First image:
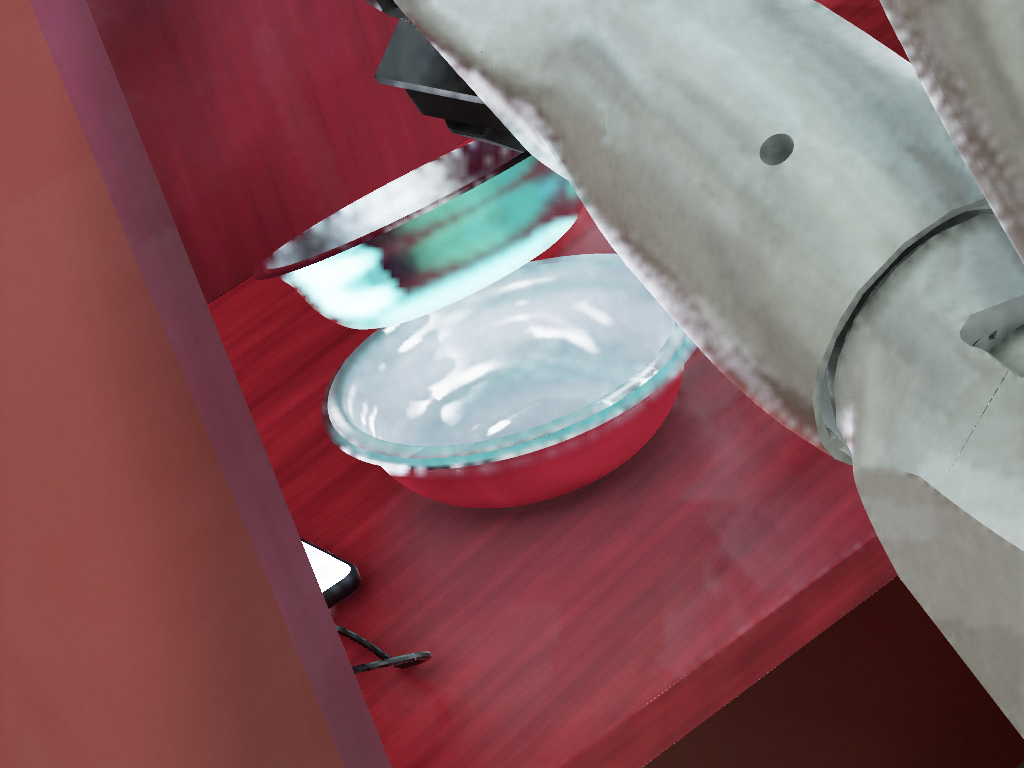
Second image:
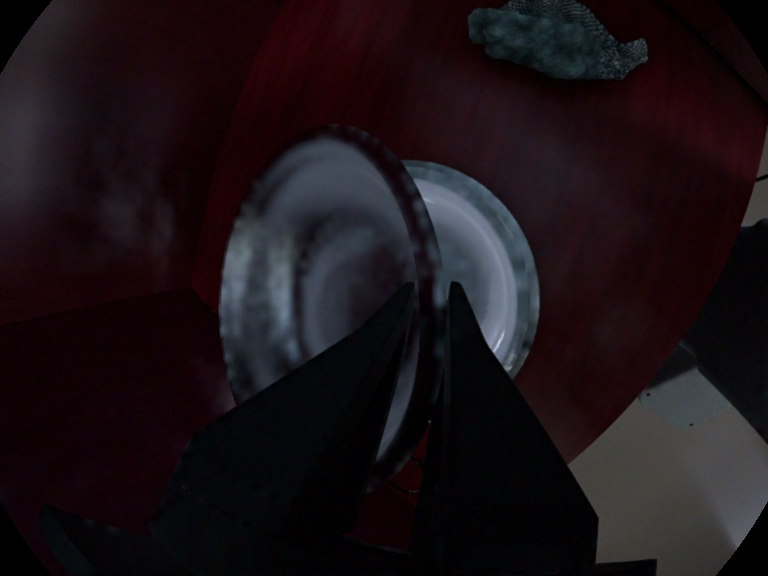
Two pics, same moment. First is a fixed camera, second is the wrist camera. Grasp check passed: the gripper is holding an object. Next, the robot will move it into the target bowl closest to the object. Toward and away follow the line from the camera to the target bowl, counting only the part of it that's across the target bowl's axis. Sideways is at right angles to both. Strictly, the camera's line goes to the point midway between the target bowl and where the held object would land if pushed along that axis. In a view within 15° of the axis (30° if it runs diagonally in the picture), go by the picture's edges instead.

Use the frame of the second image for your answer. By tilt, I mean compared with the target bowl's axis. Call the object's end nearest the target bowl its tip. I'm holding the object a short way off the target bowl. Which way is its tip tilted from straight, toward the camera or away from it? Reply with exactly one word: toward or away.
toward
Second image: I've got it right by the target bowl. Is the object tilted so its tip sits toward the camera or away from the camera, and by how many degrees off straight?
Tip toward the camera, 10°
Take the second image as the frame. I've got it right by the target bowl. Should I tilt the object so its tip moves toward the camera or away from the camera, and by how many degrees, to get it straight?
Tip away from the camera, 10°
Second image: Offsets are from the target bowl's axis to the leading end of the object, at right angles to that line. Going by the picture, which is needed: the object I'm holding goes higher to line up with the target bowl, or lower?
lower
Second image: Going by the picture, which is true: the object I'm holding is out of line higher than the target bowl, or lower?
higher
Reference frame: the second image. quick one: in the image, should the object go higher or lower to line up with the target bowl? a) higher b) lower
b
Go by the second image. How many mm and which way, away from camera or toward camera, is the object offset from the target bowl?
6.7 mm away from the camera.
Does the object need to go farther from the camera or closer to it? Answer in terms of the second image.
Closer to the camera, by 6.7 mm.
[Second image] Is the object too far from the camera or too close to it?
Too far from the camera, by 6.7 mm.
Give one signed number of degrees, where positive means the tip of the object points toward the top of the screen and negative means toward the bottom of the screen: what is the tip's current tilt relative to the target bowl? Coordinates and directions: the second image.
-15
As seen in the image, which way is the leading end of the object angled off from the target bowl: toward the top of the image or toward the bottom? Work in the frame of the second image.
bottom
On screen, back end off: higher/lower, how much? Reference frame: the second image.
Higher, 15°
